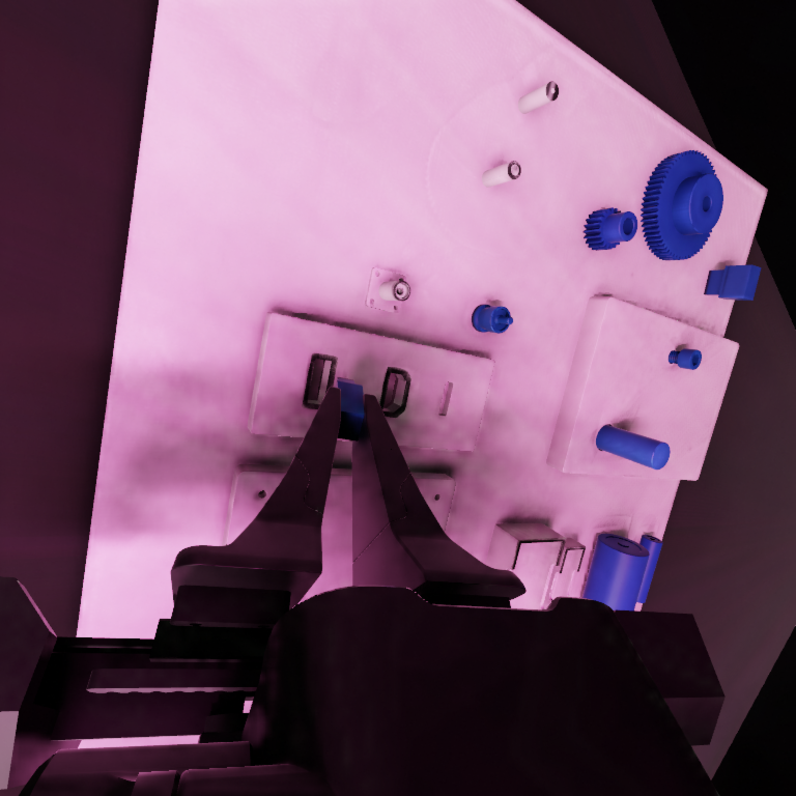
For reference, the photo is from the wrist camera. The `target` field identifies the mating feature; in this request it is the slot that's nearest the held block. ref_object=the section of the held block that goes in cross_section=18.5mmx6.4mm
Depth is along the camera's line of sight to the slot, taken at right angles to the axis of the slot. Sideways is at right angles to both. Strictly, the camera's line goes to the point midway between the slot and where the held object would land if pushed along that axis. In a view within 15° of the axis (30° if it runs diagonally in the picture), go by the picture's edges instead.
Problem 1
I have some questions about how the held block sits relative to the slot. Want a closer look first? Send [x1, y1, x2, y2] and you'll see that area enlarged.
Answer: [290, 320, 420, 450]
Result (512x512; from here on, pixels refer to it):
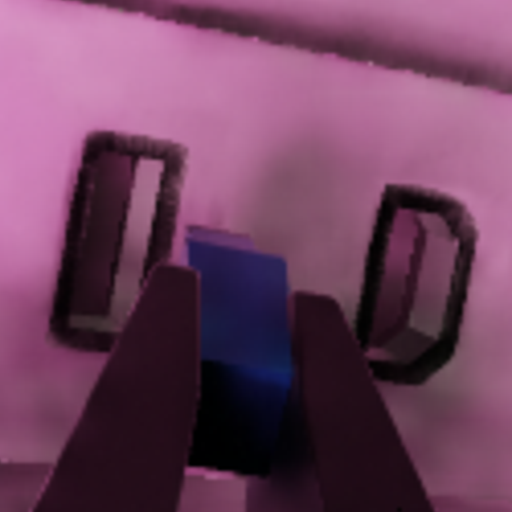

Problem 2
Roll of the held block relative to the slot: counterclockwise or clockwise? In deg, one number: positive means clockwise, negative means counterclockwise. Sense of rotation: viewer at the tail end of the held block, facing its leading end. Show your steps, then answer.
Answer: Across its leading end, its midline runs from [165, 311] to [229, 323]
Matched to the slot, that would run from [165, 311] to [229, 323]
So it's rolled about 0°
Answer: 0

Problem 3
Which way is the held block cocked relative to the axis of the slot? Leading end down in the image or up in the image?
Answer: up

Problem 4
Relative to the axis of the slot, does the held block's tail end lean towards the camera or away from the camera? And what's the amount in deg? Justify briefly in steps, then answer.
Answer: Leading end at [198, 317]
20 mm back along its center line: [221, 391]
If it were straight, that would be at [276, 366]
The difference has a component of 29.9 px towards the camera
At about 10.14 px/mm, that's 29.9 / 10.14 = 2.9 mm
Its tail end leans asin(2.9 / 20) = 8° that way, so its leading end points away from the camera
Answer: towards, 8°

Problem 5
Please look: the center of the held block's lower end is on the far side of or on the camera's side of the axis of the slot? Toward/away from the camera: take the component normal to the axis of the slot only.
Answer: far side

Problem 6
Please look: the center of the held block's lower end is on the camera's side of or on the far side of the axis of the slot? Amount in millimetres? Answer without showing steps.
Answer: far side, 3.5 mm

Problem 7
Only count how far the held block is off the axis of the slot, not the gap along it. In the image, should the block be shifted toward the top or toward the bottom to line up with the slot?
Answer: Toward the top

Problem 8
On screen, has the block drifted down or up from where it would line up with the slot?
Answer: Down
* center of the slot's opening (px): [116, 244]
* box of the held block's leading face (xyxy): [145, 223, 251, 408]
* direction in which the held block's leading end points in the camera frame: [-0.22, -0.32, 0.92]
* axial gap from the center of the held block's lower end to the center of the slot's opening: 20.4 mm
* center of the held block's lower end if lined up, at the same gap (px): [180, 282]
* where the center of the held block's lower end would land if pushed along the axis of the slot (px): [132, 277]
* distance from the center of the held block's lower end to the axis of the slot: 4.1 mm
